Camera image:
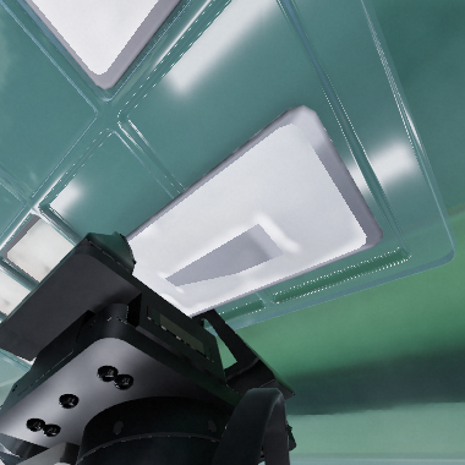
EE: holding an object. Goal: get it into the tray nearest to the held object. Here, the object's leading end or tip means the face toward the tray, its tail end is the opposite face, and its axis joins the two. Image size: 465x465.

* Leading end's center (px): (201, 257)
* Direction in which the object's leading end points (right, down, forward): [0.16, -0.65, 0.74]
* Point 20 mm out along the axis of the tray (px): (201, 246)
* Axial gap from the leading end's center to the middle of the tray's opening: 25.7 mm
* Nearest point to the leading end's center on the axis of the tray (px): (200, 251)
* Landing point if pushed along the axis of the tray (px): (204, 235)
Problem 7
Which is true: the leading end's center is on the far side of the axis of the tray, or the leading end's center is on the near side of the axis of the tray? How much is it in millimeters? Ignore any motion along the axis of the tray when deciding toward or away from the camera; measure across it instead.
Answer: 4.9 mm to the far side
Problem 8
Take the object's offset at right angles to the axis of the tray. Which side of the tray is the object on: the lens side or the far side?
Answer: the far side
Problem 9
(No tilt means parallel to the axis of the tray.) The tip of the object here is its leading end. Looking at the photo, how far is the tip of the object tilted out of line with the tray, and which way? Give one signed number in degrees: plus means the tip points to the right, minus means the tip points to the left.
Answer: -2°
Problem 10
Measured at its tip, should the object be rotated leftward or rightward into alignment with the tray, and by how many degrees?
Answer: Rightward, 2°
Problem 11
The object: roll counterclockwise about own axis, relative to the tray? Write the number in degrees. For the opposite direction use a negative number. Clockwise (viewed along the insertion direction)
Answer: 2
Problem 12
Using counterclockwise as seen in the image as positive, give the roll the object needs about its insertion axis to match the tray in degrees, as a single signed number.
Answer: -2
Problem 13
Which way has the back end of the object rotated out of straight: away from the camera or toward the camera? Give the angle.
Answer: Away from the camera, 4°
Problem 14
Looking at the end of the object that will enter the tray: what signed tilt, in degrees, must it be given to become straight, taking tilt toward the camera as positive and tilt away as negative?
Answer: -4°
